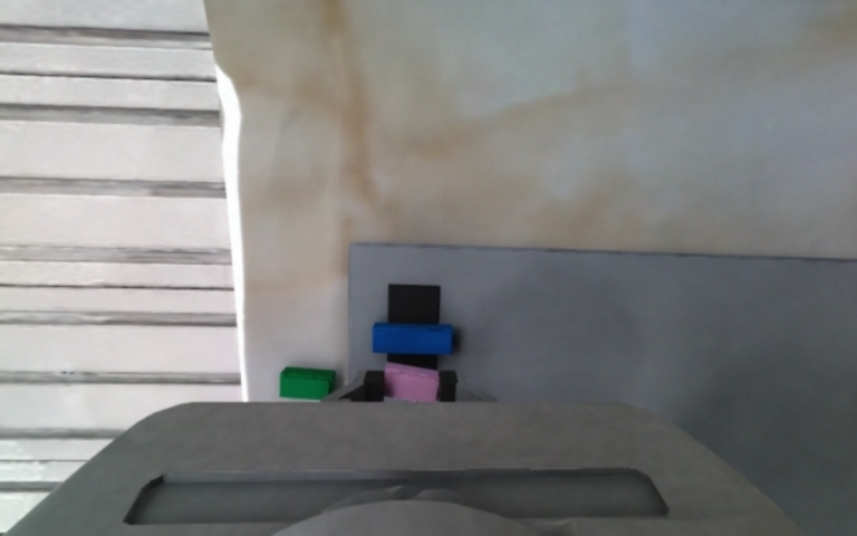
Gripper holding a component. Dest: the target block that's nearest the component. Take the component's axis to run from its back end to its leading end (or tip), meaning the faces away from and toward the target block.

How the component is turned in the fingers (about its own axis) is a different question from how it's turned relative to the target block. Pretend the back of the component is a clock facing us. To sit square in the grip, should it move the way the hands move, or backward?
It should move backward, 10°.
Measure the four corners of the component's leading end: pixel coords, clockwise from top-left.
(387, 362), (440, 371), (435, 397), (382, 388)
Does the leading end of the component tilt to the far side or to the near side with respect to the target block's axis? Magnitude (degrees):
Far side, 7°
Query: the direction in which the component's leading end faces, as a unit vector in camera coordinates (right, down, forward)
[-0.04, -0.03, 1.00]
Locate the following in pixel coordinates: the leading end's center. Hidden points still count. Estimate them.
(411, 379)
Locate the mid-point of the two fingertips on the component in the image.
(411, 380)
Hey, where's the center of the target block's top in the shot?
(412, 342)
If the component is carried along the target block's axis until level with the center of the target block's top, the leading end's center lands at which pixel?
(411, 376)
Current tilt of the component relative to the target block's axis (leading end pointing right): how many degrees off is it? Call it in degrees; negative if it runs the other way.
0
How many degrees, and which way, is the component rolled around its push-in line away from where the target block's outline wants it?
9° clockwise.
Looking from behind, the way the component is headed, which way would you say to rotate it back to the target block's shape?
Counterclockwise.
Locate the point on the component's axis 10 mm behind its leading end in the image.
(411, 386)
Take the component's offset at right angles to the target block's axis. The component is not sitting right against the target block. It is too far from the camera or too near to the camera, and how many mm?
Too far from the camera, by 21.4 mm.
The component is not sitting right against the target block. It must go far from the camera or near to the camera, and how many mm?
Near to the camera, by 21.4 mm.
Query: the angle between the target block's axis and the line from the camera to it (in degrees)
23°
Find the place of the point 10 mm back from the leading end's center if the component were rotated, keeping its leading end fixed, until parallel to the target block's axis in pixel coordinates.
(410, 389)
